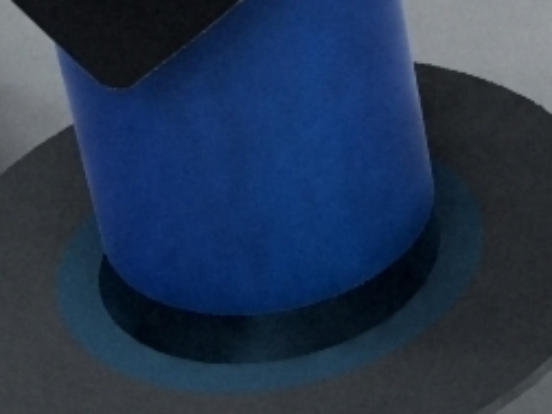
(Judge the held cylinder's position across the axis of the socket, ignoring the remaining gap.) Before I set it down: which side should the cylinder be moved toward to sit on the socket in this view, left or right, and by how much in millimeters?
Left, 0.7 millimeters

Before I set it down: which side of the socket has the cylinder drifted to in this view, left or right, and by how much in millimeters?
Right, 0.7 millimeters

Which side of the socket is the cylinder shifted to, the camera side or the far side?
The far side, 3.0 mm.

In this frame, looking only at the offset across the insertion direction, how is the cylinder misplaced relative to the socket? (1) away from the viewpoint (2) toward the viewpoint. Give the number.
1
